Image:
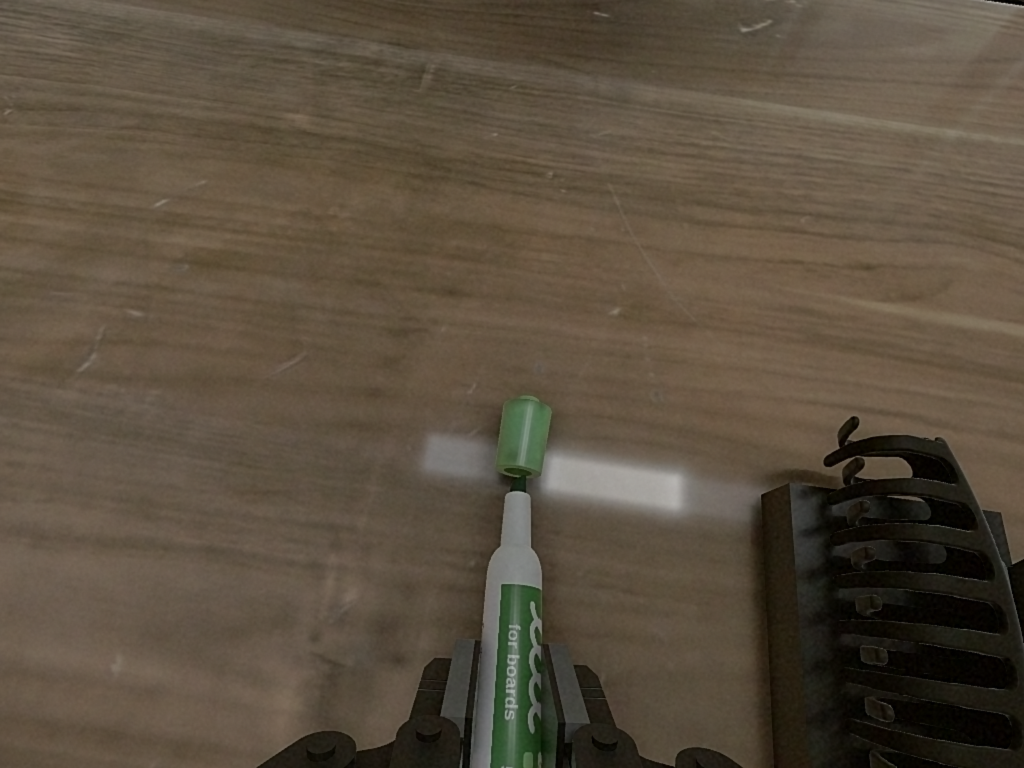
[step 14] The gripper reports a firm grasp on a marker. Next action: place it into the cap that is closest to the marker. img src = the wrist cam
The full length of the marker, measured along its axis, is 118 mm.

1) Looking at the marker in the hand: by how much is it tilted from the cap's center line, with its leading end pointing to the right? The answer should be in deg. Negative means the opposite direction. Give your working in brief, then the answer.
Leading end at (521, 475)
50 mm back along its center line: (514, 647)
If it were straight, that would be at (496, 646)
The difference has a component of 17.6 px to the right
At about 3.59 px/mm, that's 17.6 / 3.59 = 4.9 mm
Its tail end leans asin(4.9 / 50) = 6° that way, so its leading end points to the left
=> -6
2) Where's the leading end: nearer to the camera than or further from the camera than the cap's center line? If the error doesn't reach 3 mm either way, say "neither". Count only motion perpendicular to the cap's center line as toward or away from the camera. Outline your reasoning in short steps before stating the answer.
Leading end at (521, 475), cap at (518, 471)
Gap along the axis ≈ 2.3 mm
Pushed straight in, it lands at (522, 468)
Its miss has a component of 4.0 px nearer to the camera
Scale that way ≈ 0.75 px/mm
Offset = 4.0 / 0.75 = 5.3 mm
=> Nearer
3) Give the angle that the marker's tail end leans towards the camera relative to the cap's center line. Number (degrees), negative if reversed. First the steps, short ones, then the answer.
If it were straight, the marker would be seen about 77° from end-on
It's seen about 68° from end-on
Its tail end leans 77 - 68 = 9° nearer to the camera, so its leading end points further from the camera
=> +9
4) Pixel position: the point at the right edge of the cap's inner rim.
(532, 474)
